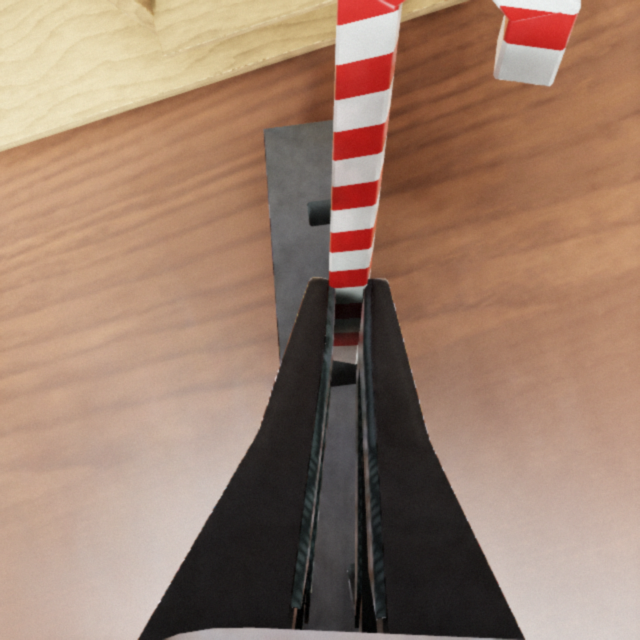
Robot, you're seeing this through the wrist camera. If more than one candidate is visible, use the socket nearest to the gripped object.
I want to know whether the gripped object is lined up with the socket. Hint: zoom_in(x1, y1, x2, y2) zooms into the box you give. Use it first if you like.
zoom_in(210, 260, 480, 530)
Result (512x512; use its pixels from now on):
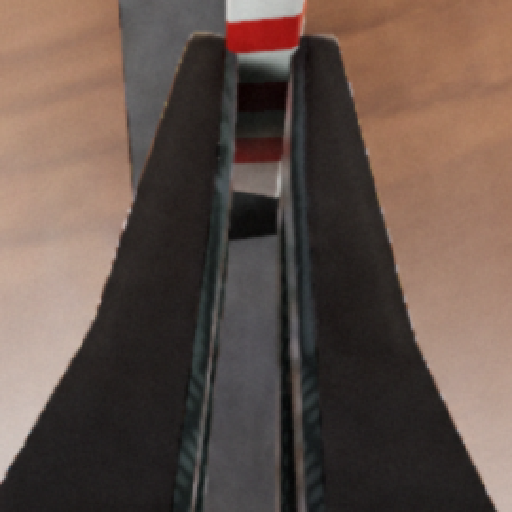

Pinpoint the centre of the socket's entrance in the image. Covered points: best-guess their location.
(255, 205)

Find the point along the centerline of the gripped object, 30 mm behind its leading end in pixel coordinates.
(266, 20)

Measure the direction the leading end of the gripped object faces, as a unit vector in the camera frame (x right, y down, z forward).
[-0.01, 0.48, 0.88]

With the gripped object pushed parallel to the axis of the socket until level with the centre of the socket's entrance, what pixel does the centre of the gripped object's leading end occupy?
(266, 272)

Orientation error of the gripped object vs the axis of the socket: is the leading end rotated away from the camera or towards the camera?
away

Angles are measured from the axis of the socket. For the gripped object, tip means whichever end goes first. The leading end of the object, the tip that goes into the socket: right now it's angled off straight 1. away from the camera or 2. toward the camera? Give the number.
1

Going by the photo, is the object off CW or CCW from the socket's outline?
It's off 16.3° CW.

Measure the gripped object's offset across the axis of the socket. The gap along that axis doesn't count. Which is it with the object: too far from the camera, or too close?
Too close to the camera, 9.7 mm.

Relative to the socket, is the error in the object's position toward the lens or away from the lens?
Toward the lens

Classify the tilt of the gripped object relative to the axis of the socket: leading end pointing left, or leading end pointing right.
left

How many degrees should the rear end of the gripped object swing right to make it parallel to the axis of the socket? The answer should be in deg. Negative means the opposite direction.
-4.9

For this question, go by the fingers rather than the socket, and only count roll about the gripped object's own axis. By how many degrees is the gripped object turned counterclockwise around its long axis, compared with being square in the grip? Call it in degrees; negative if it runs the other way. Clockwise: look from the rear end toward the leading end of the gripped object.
-7.8
